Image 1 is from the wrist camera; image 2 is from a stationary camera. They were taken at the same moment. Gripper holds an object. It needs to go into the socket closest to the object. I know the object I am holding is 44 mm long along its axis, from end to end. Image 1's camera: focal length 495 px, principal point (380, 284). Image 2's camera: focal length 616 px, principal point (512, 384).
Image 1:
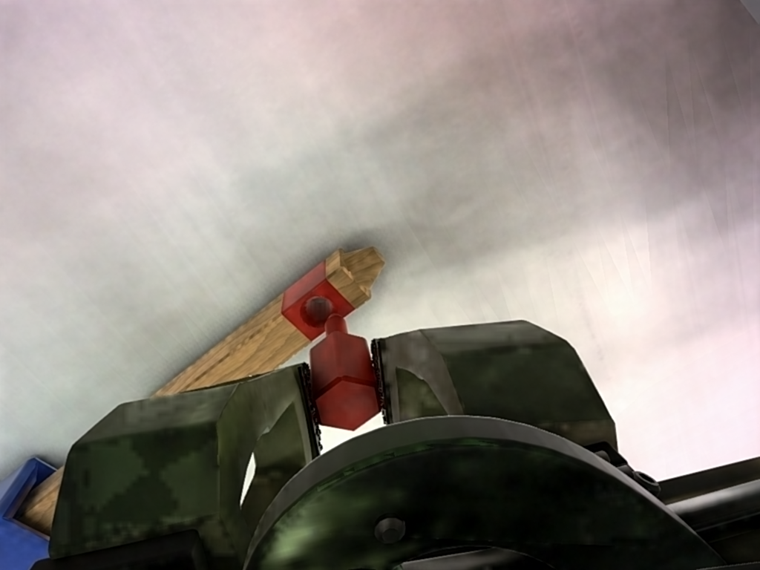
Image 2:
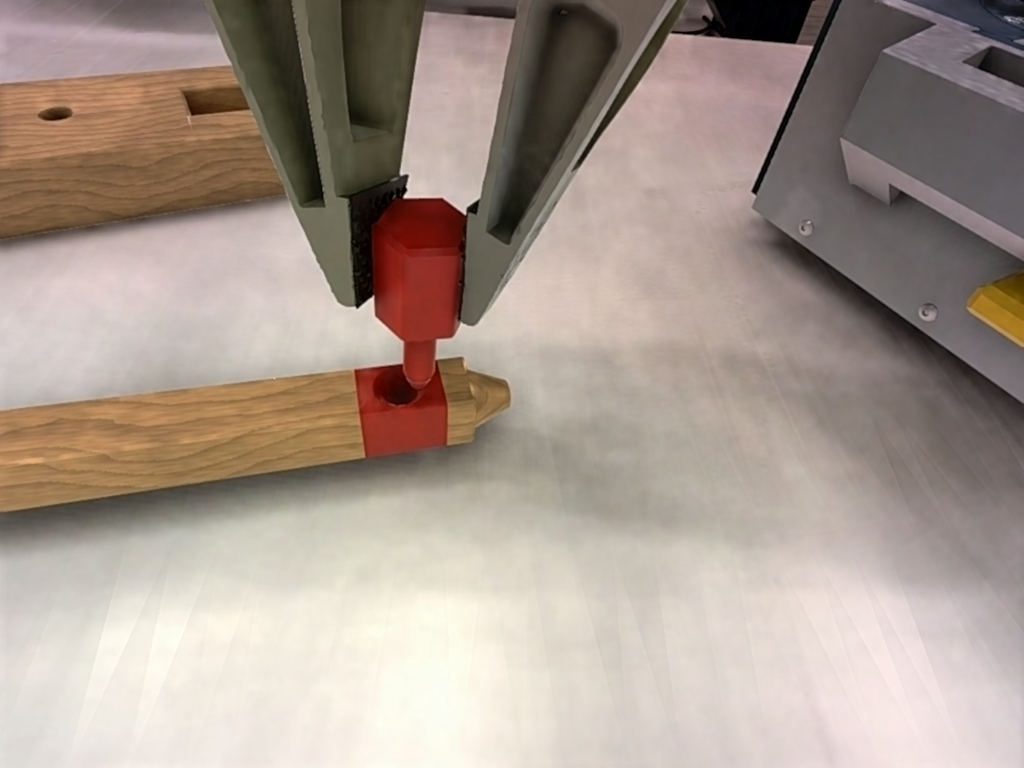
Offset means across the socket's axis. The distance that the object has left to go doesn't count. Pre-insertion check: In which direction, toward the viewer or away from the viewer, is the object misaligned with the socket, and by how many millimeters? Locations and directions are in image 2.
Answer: Toward the viewer, 3.0 mm

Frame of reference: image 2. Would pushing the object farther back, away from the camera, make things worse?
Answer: No

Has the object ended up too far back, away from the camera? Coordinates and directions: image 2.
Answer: No

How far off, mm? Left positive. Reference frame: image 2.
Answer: -4.2 mm

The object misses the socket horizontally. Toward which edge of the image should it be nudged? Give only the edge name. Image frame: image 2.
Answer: left

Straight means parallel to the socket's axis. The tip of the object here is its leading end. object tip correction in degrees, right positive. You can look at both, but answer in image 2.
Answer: 3

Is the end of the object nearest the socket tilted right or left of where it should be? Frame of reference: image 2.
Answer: left

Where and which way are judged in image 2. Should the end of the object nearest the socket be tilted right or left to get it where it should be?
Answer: right

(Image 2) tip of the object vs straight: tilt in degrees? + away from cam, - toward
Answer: +2°
